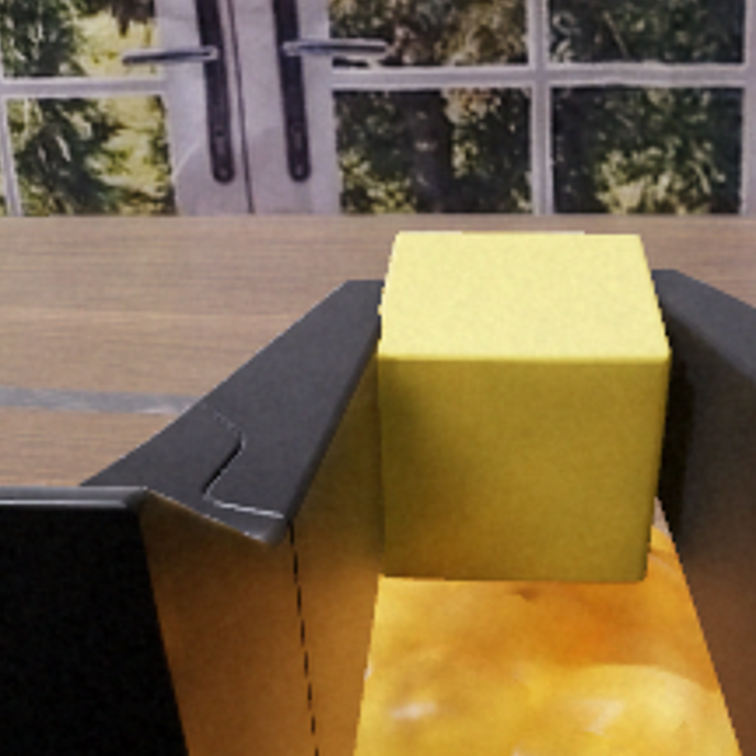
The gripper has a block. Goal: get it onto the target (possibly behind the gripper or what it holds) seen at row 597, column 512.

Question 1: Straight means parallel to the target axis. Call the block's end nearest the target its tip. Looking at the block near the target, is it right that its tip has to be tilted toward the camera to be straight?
Yes

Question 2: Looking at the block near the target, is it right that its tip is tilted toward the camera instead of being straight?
No

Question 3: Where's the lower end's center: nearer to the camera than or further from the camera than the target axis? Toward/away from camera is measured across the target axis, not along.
Further

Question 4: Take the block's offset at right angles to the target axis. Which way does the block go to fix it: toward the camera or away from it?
Toward the camera, 2.8 mm.

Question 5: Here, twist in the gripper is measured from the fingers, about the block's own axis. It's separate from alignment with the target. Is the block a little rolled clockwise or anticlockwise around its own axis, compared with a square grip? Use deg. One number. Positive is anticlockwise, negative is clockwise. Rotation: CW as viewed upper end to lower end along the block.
-6

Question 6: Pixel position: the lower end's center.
(513, 504)

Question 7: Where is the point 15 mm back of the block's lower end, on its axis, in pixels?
(517, 377)

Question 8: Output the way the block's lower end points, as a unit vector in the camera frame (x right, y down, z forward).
[0.04, 0.91, 0.40]

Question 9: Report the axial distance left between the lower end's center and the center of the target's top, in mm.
9.4 mm

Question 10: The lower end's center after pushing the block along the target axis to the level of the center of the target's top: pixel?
(513, 581)

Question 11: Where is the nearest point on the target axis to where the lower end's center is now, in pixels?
(512, 519)
